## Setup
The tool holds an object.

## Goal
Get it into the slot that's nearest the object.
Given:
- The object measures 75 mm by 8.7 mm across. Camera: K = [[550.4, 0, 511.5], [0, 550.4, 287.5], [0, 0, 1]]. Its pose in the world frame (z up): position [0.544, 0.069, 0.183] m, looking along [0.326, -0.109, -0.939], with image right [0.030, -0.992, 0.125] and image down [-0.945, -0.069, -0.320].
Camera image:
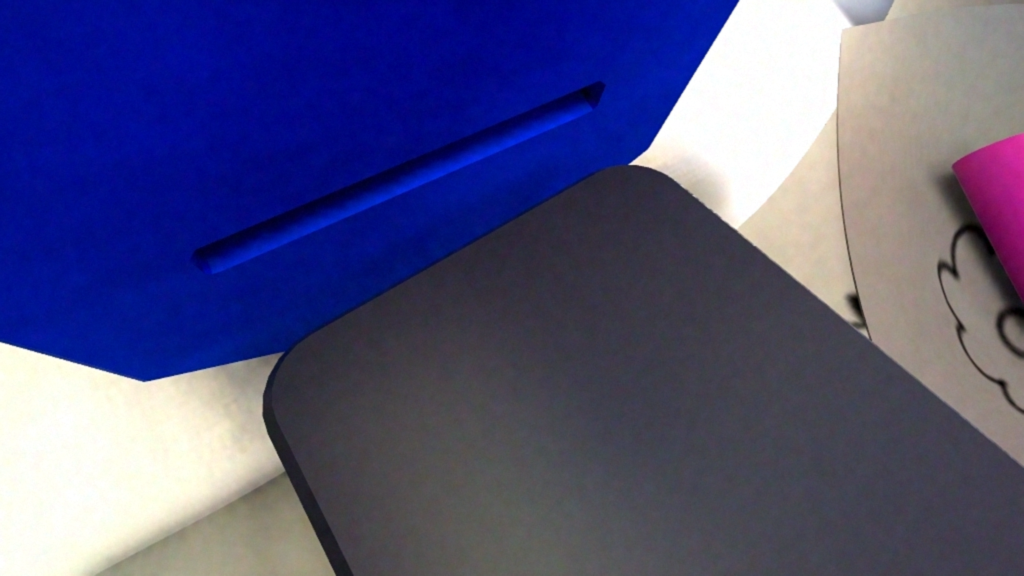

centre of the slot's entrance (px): [418, 172]
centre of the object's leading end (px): [464, 254]
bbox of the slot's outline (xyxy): [188, 83, 602, 273]
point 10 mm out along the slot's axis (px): [445, 219]
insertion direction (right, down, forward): [-0.49, -0.85, 0.22]
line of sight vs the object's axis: 57°
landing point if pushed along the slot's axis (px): [418, 172]
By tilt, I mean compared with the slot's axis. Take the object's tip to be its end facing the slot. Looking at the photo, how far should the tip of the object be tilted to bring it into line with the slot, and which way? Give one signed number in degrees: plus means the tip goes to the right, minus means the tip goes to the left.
9°
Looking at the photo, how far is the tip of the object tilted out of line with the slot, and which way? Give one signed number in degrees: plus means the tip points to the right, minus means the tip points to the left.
-9°
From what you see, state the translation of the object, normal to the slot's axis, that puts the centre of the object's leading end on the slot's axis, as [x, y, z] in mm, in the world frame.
[0.0, 0.0, 0.2]
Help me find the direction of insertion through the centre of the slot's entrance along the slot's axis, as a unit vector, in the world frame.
[0.86, 0.52, 0.00]
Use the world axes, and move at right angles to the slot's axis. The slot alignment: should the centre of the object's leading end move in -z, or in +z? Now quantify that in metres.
0.000 m
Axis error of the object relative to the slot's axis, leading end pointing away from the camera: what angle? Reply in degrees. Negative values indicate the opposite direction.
+15
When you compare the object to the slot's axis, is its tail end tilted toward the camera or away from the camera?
toward
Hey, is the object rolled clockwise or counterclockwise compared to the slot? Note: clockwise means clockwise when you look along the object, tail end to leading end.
clockwise
